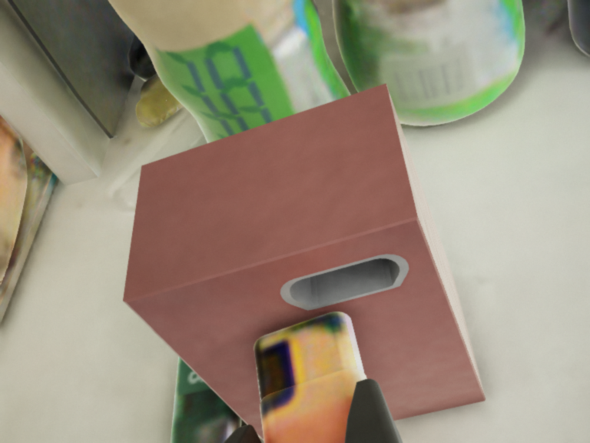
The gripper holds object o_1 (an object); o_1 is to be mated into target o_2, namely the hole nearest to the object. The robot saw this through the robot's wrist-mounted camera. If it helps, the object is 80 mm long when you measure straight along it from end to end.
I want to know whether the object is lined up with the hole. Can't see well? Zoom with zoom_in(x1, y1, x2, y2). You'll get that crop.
zoom_in(130, 103, 470, 443)
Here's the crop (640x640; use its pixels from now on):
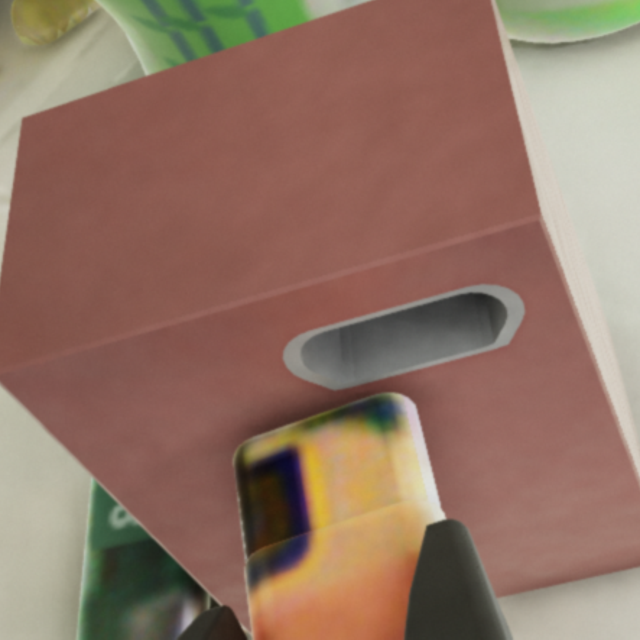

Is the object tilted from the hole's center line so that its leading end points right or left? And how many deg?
5.4 degrees left

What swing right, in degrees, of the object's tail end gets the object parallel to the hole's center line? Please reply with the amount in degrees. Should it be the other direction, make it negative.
-5.4

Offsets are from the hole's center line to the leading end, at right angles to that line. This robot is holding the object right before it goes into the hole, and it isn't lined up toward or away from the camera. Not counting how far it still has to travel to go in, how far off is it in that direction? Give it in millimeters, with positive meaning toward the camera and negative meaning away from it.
-12.4 mm

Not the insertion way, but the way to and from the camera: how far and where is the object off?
12.4 mm too far from the camera

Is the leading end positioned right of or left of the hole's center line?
Left

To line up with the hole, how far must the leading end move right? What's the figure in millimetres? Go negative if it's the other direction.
9.9
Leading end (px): (325, 432)
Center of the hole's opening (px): (404, 339)
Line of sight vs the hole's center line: 53.4 degrees
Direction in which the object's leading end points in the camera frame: [-0.15, -0.72, 0.68]
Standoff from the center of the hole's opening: 2.9 mm
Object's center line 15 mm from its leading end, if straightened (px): (333, 551)
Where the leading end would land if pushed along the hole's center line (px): (323, 411)
